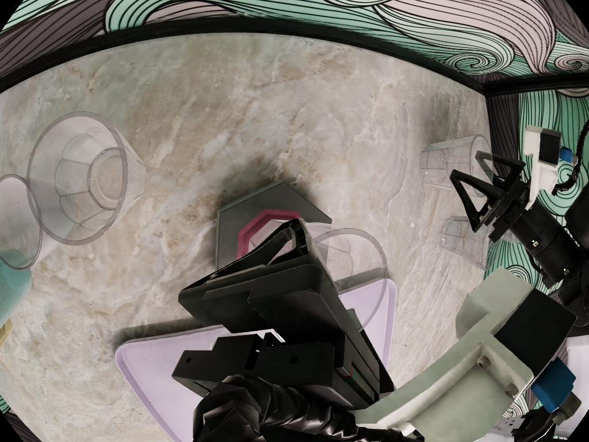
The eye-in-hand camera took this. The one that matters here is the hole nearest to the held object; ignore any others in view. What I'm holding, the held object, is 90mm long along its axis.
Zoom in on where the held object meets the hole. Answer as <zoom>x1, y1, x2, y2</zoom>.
<zoom>220, 190, 370, 340</zoom>
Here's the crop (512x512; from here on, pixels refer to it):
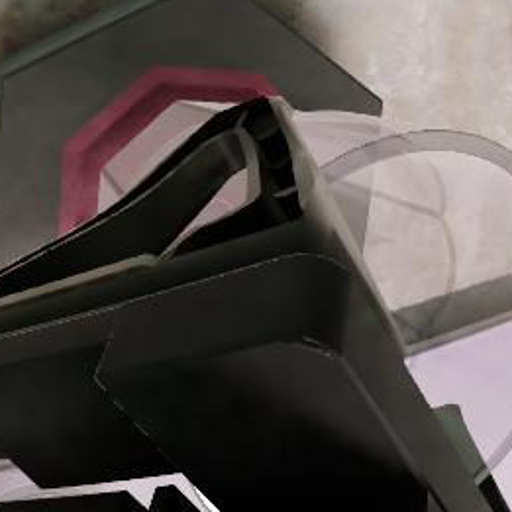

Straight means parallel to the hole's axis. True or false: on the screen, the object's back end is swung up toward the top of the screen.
False

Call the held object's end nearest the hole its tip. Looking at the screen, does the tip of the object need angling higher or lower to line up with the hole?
Lower

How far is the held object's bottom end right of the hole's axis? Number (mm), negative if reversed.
2.1

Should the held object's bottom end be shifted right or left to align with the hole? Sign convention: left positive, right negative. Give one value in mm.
2.1

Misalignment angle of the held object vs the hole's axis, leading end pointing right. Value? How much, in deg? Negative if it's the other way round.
-4

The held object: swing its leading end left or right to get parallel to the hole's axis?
Right

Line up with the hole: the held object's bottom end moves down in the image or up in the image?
Up
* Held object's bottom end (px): [208, 216]
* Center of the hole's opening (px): [195, 204]
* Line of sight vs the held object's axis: 29°
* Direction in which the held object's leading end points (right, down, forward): [-0.42, -0.18, 0.89]
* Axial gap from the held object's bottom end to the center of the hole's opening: 4.6 mm
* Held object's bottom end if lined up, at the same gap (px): [200, 209]
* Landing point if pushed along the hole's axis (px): [203, 211]
